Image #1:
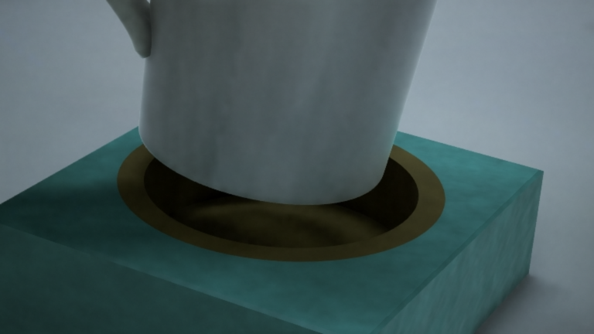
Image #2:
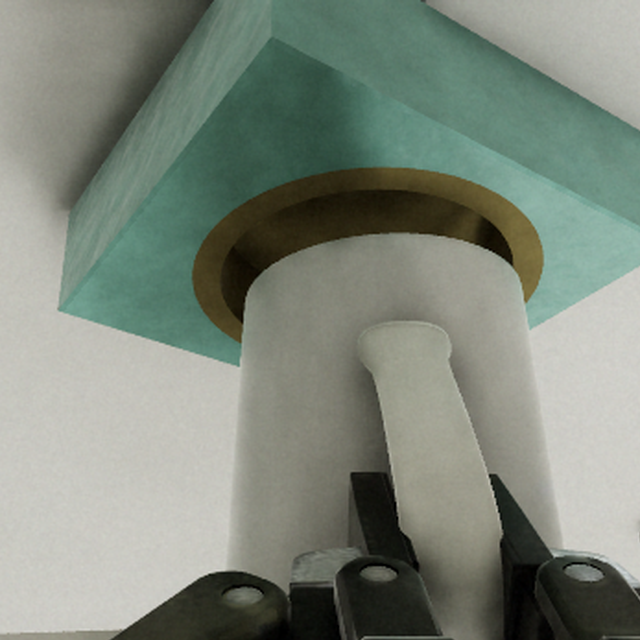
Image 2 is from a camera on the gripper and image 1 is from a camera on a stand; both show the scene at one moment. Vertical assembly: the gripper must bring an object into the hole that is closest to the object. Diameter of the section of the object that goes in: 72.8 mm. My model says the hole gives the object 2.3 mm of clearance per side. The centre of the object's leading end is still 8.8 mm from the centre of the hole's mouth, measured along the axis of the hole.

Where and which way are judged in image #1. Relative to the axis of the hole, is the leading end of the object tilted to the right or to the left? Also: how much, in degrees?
Left, 7°
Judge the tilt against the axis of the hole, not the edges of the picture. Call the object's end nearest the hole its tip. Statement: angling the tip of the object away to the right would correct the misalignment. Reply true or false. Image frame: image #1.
true
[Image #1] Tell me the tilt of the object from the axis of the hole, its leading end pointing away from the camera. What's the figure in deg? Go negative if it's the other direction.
-1
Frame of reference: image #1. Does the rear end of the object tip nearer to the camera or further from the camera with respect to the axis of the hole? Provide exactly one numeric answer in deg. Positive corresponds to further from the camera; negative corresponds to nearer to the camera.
1
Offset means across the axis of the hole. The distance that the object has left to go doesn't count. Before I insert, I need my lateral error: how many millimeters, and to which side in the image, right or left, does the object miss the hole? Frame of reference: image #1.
6.4 mm, left
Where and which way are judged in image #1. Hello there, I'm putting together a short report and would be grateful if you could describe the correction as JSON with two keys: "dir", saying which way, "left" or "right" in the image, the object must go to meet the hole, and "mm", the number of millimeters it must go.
{"dir": "right", "mm": 6.4}
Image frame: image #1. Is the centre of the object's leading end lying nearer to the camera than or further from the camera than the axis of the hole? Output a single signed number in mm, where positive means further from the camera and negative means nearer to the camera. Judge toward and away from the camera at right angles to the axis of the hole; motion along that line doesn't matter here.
2.8
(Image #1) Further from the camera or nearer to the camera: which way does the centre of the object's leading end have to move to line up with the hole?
Nearer
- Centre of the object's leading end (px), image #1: (261, 149)
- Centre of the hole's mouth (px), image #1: (281, 183)
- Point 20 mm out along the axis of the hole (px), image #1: (286, 118)
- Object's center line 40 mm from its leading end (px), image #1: (288, 16)
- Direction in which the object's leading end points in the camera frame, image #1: [-0.19, 0.90, 0.40]
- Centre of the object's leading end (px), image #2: (380, 300)
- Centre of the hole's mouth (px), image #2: (364, 285)
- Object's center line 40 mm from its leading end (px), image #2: (386, 448)
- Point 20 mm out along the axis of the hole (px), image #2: (367, 349)
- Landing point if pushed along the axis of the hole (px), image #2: (379, 271)
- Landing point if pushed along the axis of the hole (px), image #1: (259, 177)
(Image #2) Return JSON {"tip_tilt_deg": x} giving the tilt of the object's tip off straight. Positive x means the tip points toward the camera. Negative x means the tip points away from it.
{"tip_tilt_deg": 7}
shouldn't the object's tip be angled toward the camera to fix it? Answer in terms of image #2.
no
